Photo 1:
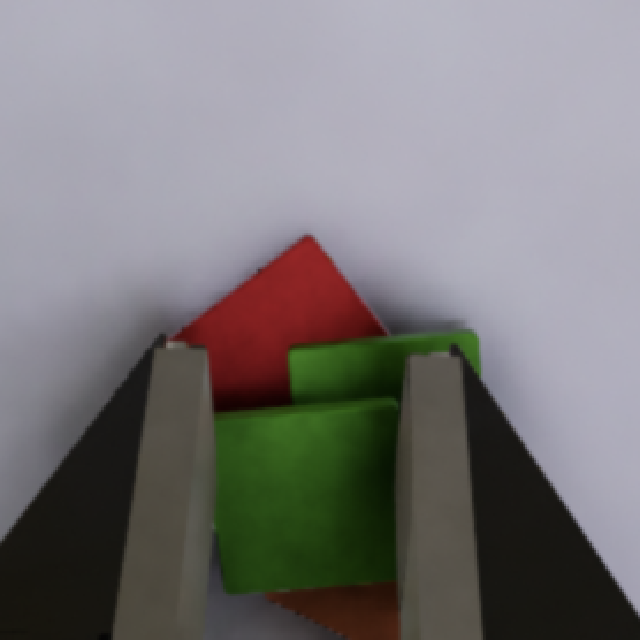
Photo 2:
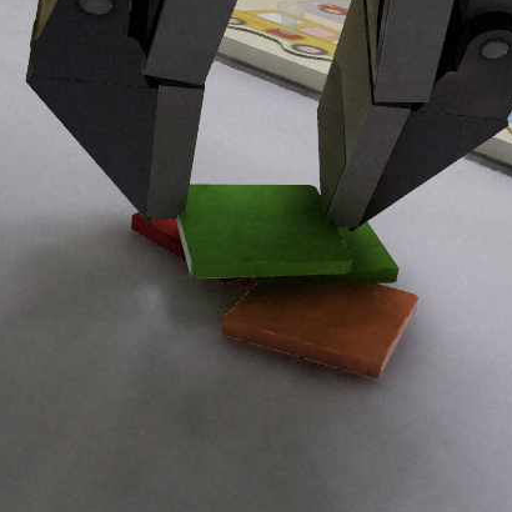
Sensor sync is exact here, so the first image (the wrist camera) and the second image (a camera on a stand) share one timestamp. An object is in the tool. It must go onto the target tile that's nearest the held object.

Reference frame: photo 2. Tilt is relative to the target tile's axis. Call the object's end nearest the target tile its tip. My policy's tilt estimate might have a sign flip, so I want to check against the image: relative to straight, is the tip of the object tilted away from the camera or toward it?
The tip is tilted away from the camera.

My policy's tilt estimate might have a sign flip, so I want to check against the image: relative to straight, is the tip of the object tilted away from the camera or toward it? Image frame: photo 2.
The tip is tilted away from the camera.

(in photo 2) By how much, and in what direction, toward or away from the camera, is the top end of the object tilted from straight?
6.1° toward the camera

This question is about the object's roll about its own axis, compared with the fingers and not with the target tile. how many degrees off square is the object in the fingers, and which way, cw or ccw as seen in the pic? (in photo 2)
7.2° ccw

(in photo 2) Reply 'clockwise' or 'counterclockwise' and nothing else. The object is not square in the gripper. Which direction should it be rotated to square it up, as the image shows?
clockwise

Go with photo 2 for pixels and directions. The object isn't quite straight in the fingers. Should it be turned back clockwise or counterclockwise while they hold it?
It should be turned back clockwise, 7.2 degrees.

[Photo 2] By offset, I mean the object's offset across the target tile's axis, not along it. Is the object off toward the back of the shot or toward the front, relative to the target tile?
Toward the front

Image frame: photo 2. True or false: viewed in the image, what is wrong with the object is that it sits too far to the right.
False

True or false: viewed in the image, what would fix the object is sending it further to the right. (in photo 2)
True
